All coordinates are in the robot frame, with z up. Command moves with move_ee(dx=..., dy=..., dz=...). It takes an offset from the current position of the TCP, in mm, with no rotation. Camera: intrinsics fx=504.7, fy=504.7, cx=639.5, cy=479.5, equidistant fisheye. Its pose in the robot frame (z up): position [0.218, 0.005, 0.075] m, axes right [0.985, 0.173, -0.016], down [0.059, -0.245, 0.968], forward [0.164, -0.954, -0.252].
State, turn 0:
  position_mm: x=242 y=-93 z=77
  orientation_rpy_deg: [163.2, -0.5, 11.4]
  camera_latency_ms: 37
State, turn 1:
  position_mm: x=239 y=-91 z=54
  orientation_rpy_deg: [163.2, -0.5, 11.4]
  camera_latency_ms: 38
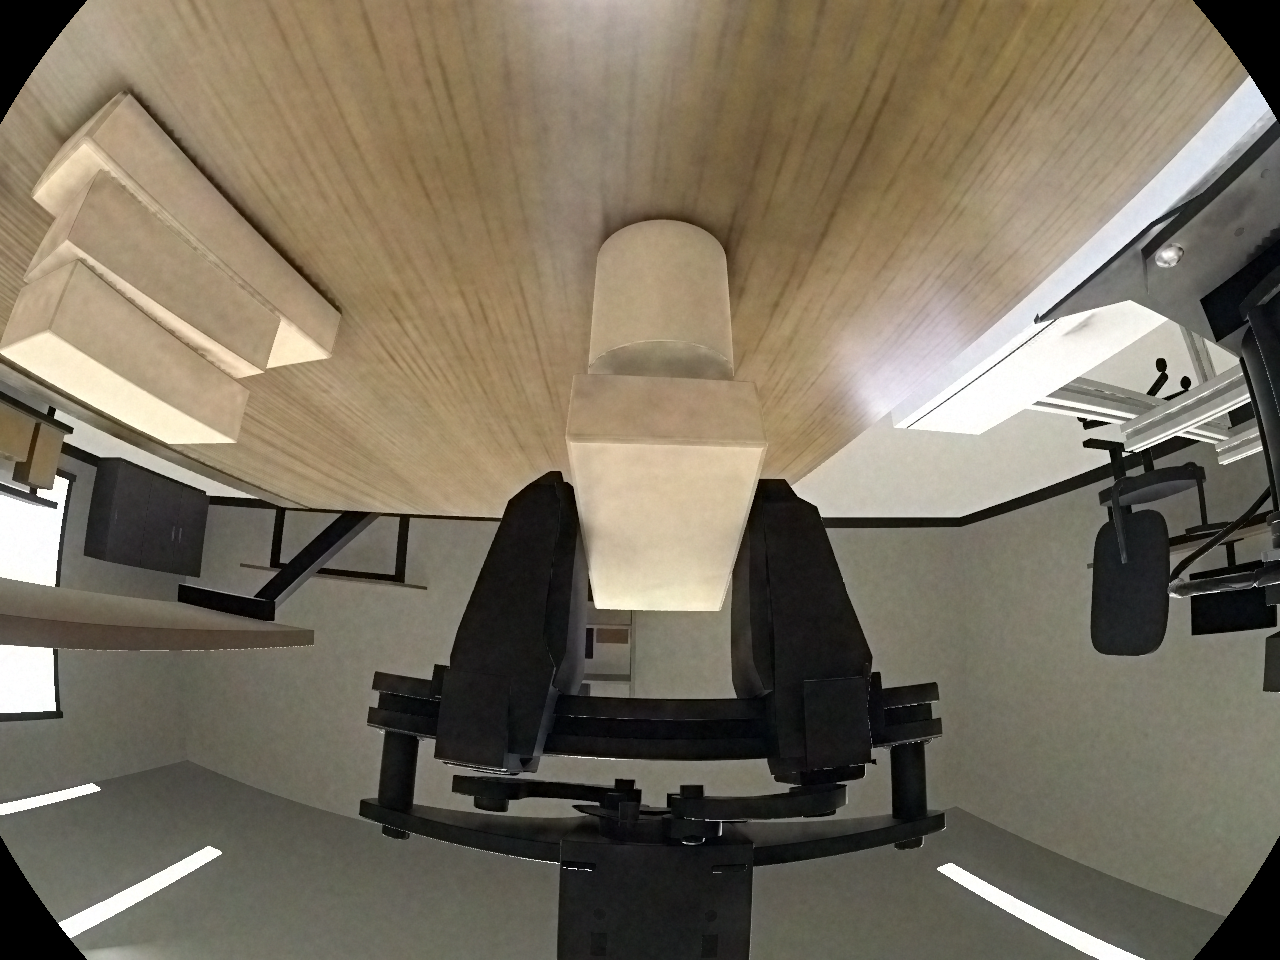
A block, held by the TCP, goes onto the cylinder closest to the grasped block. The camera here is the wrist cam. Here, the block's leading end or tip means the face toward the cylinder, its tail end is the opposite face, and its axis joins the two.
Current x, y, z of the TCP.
x=239 y=-91 z=54

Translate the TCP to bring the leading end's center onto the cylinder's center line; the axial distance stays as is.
move_ee(dx=-2, dy=10, dz=0)

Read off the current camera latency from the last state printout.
38 ms

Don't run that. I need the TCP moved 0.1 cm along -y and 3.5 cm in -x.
move_ee(dx=-35, dy=-1, dz=0)

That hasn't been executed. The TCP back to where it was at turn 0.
move_ee(dx=3, dy=-2, dz=23)
